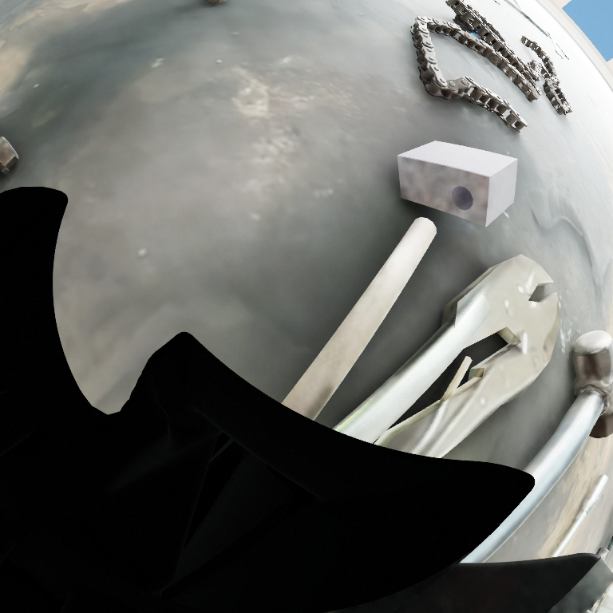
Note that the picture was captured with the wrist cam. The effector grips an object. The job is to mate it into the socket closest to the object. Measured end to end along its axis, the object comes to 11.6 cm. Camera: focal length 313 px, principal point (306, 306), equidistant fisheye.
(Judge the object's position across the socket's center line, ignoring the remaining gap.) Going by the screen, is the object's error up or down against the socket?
The error is down on the screen.

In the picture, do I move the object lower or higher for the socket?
Move it higher in the picture.

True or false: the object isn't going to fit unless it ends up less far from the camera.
True

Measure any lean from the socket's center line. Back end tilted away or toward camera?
toward

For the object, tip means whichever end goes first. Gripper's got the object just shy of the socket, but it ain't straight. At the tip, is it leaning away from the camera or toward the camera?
Away

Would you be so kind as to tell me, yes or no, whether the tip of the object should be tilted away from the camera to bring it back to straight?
No

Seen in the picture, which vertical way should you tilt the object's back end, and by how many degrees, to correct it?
Up, 15°
